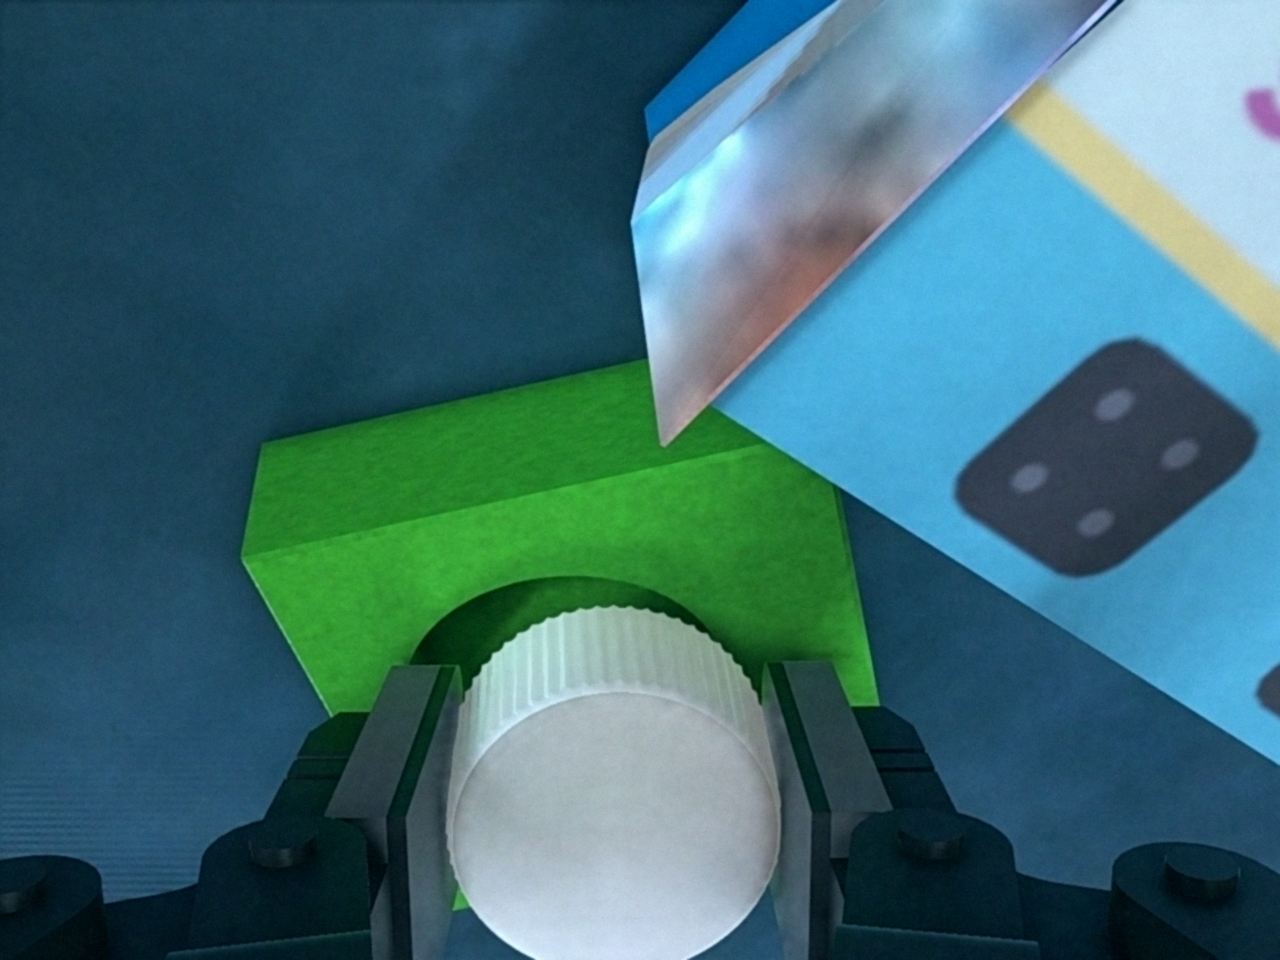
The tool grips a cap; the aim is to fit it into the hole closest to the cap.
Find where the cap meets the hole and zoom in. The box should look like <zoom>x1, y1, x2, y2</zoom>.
<zoom>330, 190, 1100, 960</zoom>
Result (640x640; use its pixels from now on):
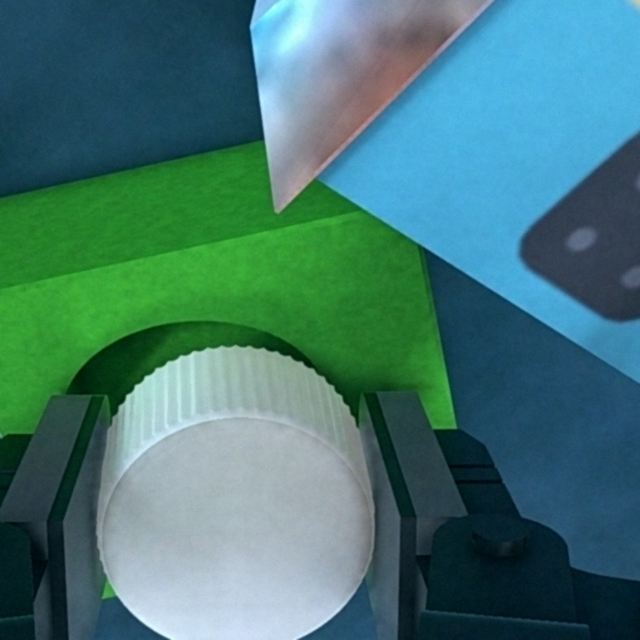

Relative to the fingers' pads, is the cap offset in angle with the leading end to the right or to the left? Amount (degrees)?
Left, 2 degrees

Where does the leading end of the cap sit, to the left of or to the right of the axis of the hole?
Right

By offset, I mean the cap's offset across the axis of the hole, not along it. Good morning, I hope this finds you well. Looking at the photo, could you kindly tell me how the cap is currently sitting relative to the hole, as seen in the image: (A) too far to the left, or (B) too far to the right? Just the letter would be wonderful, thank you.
B

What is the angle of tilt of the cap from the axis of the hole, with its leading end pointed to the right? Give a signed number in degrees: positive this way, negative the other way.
1

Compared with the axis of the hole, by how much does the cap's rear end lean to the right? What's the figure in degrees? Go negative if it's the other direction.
-1

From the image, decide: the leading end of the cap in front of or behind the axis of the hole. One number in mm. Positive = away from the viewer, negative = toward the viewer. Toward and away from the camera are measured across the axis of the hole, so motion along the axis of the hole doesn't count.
2

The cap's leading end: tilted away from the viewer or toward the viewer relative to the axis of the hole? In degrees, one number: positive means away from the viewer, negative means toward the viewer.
22

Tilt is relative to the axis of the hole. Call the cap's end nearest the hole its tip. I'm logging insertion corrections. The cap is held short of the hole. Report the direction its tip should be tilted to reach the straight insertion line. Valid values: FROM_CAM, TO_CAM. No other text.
TO_CAM
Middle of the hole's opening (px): (196, 415)
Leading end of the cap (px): (233, 463)
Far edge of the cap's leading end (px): (238, 575)
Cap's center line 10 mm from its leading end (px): (235, 505)
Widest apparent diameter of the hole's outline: 266 px
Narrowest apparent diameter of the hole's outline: 176 px
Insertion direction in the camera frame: [-0.07, -0.65, 0.75]
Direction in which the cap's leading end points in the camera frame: [-0.05, -0.32, 0.95]
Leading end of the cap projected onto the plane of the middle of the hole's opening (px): (230, 424)
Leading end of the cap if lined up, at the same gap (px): (198, 454)
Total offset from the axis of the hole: 5 mm
